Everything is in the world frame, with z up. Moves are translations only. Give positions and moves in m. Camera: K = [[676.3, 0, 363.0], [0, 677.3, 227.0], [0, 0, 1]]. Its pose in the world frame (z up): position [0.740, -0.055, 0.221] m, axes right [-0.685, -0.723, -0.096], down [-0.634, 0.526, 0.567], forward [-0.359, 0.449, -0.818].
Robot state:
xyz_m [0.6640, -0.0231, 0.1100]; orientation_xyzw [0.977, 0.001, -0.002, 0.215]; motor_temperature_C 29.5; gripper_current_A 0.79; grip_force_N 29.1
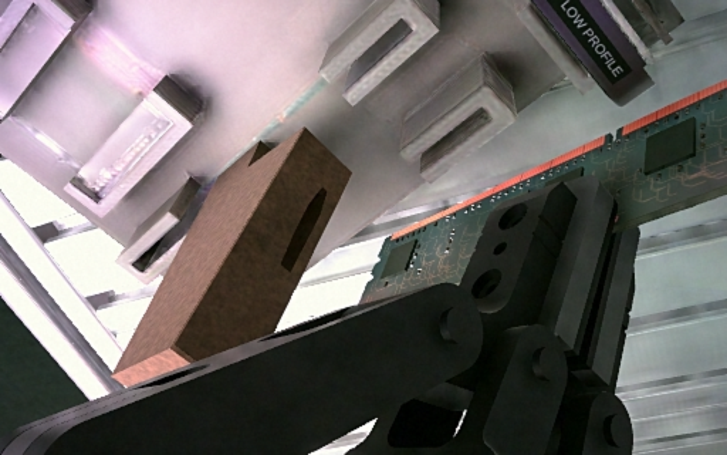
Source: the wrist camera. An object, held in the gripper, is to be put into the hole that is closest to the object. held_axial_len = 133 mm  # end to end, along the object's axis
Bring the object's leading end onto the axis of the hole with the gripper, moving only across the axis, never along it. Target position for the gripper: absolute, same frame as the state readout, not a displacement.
[0.6831, -0.0257, 0.1013]
